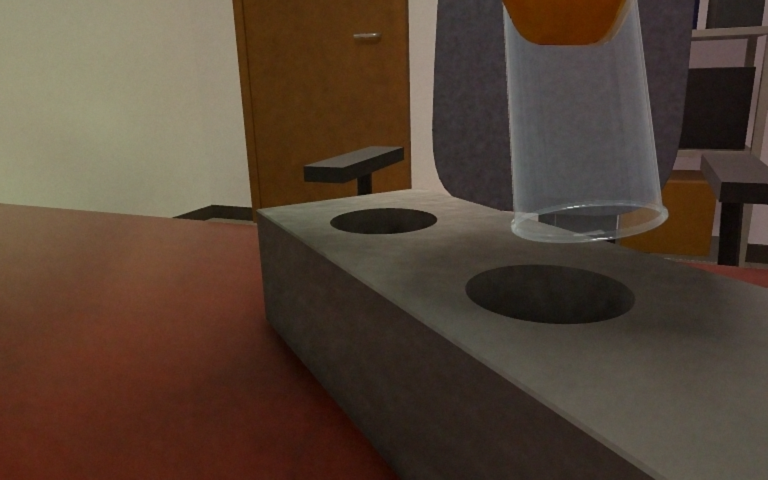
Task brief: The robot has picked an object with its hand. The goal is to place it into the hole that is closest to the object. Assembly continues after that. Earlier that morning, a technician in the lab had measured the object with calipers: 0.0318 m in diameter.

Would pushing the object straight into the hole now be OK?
No. Tilt the object's top 8° to the right, pivoting on its bottom. Shift the object 7 mm to the left and 5 mm toward the viewer. Then guide it straight in.
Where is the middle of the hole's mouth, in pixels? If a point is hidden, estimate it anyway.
[547, 290]
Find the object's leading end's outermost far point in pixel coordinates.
[585, 206]
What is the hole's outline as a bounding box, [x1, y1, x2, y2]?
[465, 264, 635, 324]
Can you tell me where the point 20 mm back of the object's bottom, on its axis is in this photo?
[578, 129]
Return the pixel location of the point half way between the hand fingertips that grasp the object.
[566, 42]
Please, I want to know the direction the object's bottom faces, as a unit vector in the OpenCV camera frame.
[0.16, 0.96, 0.23]
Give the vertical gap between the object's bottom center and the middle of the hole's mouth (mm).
14 mm
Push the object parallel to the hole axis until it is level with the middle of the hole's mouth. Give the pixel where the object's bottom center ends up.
[581, 285]
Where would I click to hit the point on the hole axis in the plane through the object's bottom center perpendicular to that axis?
[550, 226]
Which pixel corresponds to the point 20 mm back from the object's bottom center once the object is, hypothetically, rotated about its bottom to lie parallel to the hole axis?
[592, 128]
